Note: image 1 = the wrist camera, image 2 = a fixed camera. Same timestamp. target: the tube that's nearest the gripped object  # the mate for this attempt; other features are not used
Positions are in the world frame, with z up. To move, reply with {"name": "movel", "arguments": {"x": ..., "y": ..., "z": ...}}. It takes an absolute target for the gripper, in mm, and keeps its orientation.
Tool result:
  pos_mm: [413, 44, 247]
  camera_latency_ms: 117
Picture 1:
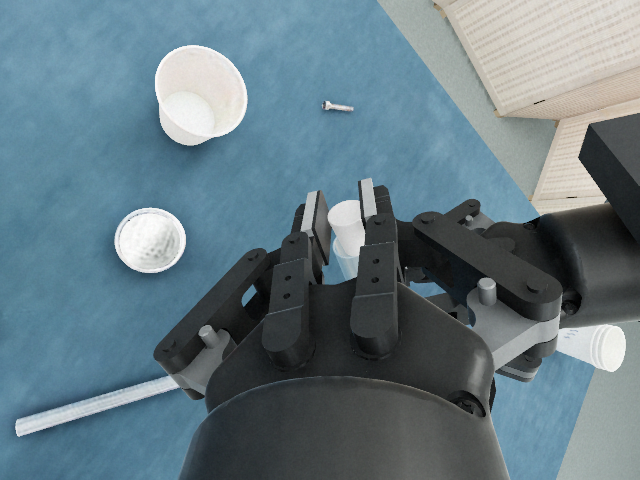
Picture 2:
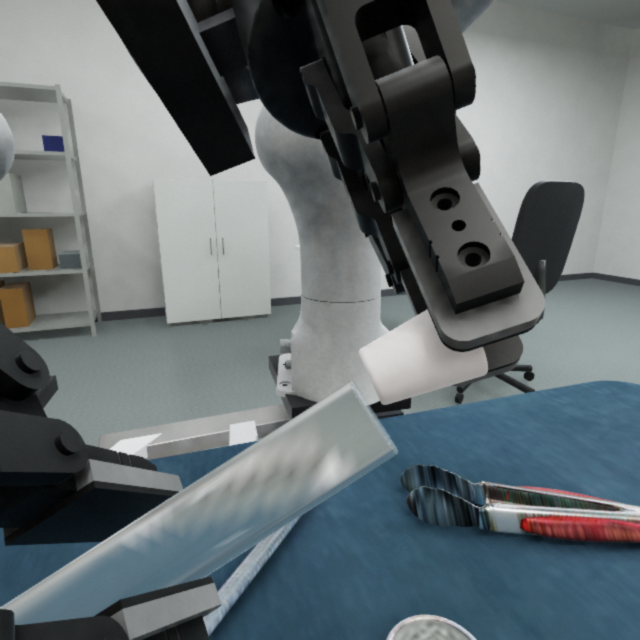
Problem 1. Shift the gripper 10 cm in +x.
{"name": "movel", "arguments": {"x": 513, "y": 44, "z": 247}}
